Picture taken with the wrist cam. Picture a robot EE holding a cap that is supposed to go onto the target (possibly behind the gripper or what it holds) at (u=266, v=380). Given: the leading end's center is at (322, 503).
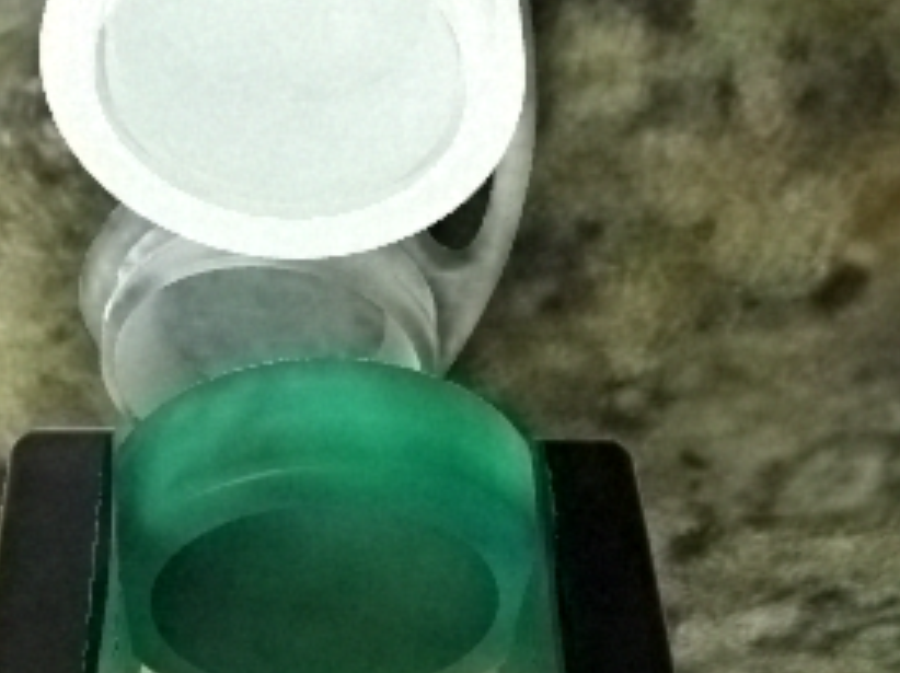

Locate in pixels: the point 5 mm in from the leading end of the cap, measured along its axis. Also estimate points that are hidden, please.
(323, 560)
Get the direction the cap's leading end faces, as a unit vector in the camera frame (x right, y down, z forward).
[0.03, -0.80, 0.59]
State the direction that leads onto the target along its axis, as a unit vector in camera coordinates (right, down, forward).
[0.11, -0.81, 0.58]
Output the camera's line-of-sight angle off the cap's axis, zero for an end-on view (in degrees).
52.6°
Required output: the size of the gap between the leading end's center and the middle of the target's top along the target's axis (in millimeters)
14.4 mm
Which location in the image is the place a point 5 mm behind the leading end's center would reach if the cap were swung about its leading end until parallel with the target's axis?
(317, 561)
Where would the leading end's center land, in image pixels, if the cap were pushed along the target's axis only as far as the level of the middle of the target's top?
(334, 354)
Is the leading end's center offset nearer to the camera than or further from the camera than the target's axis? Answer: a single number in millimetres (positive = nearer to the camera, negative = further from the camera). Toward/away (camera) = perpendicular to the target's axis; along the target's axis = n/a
3.8
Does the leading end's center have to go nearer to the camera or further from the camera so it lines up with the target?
Further
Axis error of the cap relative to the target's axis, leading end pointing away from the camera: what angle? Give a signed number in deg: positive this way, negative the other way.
0.8
